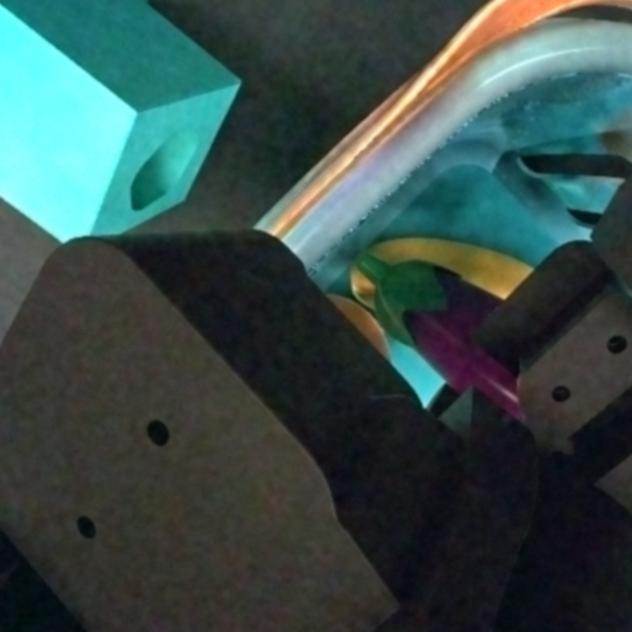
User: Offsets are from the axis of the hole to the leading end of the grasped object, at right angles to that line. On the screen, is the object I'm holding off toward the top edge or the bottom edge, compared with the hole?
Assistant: top

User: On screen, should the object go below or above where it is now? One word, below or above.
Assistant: below

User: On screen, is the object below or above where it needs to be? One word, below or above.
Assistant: above

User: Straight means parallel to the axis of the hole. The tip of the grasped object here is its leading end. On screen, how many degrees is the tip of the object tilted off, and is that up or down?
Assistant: 3°, down

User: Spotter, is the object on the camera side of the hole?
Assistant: Yes
